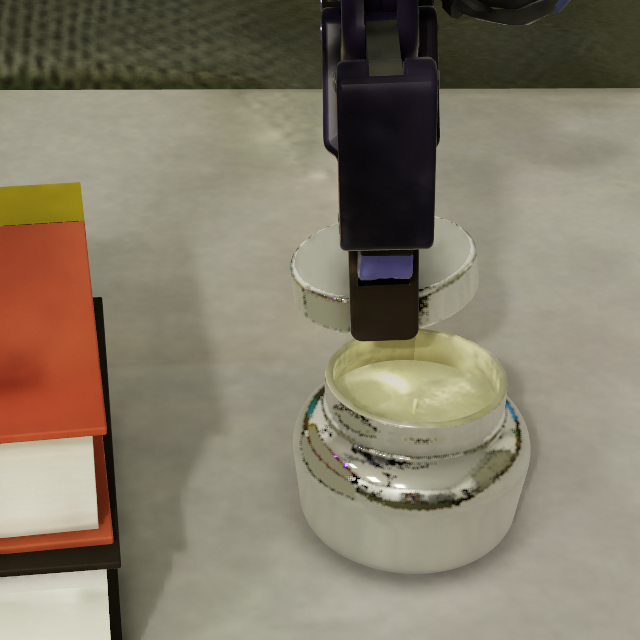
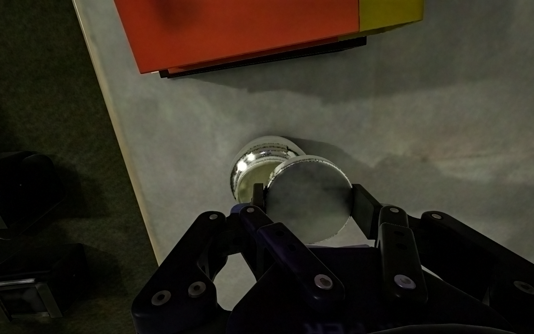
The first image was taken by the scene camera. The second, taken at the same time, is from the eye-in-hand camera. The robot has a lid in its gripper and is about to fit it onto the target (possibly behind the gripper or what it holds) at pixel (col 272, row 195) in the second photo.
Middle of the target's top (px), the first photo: (416, 373)
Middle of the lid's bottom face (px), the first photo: (385, 287)
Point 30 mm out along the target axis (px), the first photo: (422, 296)
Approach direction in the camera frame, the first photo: [-0.03, 0.86, 0.51]
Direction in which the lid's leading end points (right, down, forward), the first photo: [0.12, 0.86, 0.50]
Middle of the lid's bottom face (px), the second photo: (305, 197)
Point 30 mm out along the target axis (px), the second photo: (273, 216)
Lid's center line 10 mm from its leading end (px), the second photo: (308, 202)
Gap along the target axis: 0.0196 m
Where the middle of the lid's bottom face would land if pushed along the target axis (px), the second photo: (301, 185)
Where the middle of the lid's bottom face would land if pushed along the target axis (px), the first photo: (383, 336)

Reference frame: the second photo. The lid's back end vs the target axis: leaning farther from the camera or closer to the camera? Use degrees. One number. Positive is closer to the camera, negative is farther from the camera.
8

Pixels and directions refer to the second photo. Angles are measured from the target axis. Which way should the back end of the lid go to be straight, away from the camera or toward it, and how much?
Away from the camera, 8 degrees.

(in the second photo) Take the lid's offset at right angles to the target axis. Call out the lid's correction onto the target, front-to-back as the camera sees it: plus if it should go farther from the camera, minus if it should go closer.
+5.1 mm

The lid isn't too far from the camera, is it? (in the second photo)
No, it isn't.

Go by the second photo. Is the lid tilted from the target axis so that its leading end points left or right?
Left

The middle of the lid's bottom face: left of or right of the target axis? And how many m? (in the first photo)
0.0122 m left

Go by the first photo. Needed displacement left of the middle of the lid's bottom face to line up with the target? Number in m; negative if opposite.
-0.0122
